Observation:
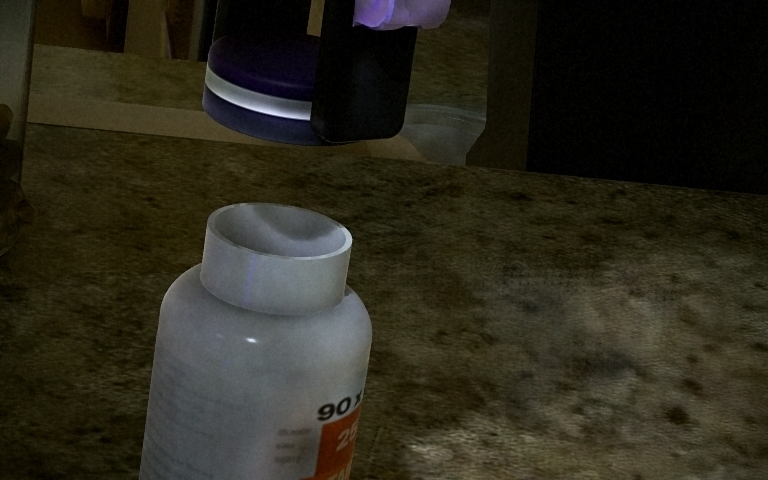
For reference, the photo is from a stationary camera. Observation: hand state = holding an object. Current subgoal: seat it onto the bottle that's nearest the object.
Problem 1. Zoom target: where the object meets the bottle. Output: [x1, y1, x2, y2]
[110, 0, 460, 350]
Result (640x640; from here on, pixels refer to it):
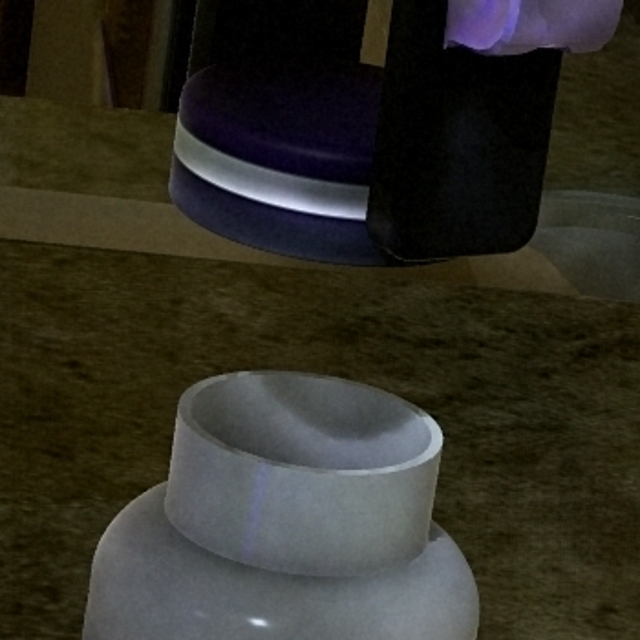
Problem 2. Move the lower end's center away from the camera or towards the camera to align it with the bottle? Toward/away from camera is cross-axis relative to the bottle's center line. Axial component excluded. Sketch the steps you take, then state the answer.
Lower end at (329, 212), bottle at (311, 421)
Gap along the axis ≈ 28.4 mm
Pushed straight on, it lands at (298, 422)
Its miss has a component of 3.6 px towards the camera
Scale that way ≈ 2.9 px/mm
Offset = 3.6 / 2.9 = 1.2 mm
Answer: Away
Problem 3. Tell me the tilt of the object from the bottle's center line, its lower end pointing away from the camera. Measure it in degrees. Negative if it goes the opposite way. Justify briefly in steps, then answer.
Lower end at (329, 212)
10 mm back along its center line: (339, 135)
If it were straight, that would be at (340, 135)
The difference has a component of 0.1 px towards the camera
At about 2.38 px/mm, that's 0.1 / 2.38 = 0.0 mm
Its top leans asin(0.0 / 10) = 0° that way
Answer: 0
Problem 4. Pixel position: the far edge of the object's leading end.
(336, 163)
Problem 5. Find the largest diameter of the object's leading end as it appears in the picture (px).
323 px
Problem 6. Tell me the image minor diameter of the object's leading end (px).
102 px
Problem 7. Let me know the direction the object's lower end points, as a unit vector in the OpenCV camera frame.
[-0.15, 0.92, 0.37]
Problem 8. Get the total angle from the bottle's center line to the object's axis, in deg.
0 degrees
